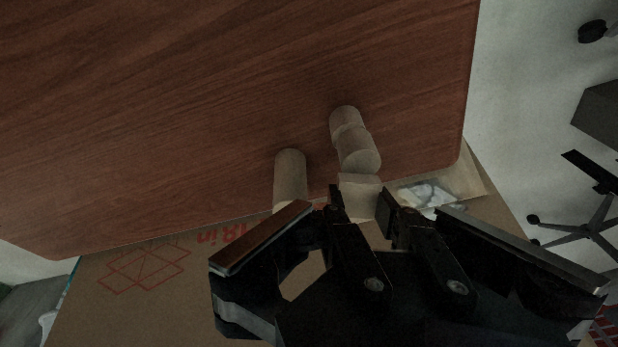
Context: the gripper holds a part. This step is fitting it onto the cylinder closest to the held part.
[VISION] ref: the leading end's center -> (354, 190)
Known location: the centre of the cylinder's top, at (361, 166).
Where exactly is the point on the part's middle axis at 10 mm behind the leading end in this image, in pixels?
(356, 197)
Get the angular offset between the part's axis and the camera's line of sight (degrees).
33
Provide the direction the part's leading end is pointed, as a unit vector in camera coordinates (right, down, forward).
[0.03, -0.46, 0.89]
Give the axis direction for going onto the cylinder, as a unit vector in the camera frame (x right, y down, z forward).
[-0.03, -0.67, 0.74]
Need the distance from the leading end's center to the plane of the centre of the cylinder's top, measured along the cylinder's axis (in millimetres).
7.3
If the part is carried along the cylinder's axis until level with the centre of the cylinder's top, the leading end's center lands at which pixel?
(353, 183)
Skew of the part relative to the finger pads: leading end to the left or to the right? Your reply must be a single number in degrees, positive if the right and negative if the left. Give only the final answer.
0
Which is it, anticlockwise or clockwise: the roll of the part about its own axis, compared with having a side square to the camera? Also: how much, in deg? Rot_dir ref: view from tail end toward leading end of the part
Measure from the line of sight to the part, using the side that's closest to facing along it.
22° clockwise
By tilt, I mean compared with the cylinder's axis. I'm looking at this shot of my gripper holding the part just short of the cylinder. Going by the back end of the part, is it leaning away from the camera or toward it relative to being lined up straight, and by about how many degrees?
Toward the camera, 15°
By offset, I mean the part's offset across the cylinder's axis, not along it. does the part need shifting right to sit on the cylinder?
yes
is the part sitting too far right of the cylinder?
no
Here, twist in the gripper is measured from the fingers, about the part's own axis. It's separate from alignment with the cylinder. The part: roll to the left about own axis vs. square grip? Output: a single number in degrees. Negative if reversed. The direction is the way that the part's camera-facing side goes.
-2
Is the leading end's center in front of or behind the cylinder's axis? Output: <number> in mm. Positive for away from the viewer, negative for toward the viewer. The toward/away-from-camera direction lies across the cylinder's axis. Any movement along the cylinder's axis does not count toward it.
15.6
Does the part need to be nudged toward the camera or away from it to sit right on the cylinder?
Toward it
